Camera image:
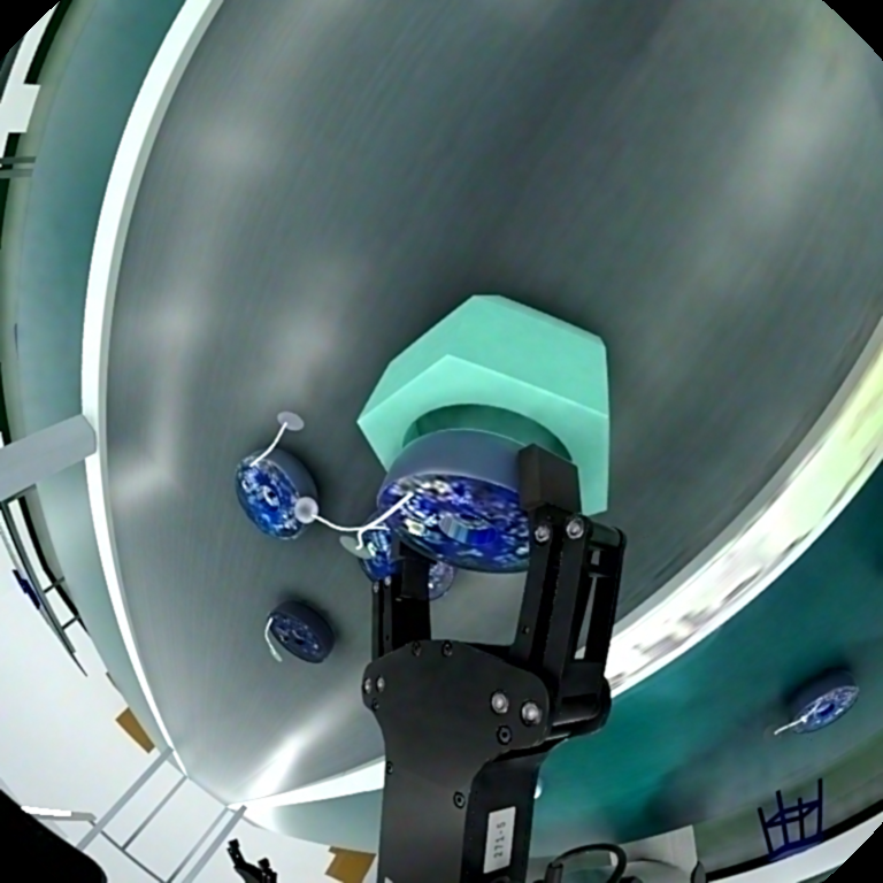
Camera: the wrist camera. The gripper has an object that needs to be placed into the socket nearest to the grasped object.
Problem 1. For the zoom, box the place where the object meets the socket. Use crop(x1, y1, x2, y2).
crop(370, 300, 680, 610)
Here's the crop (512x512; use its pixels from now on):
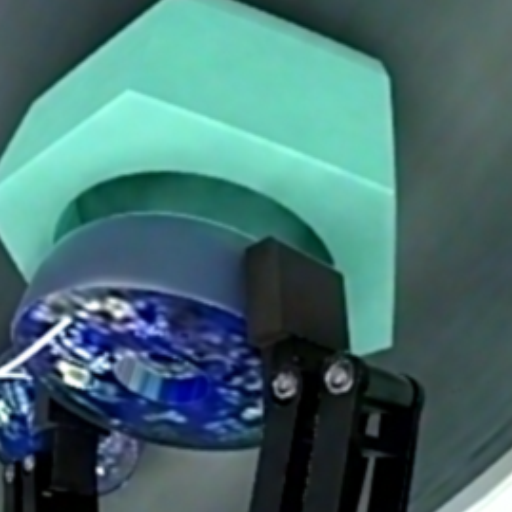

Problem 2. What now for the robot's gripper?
Move the object 0.001 m right. Then push it straight in.
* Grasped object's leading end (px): (182, 305)
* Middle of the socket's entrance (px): (192, 278)
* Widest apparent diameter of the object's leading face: 274 px
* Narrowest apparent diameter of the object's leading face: 160 px
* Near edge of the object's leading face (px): (204, 213)
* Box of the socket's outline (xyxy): [53, 170, 339, 356]
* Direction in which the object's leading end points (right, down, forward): [0.27, -0.73, 0.63]
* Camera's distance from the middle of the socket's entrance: 15.2 cm

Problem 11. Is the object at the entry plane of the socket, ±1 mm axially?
No
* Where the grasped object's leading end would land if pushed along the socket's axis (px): (189, 277)
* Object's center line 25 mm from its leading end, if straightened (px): (155, 403)
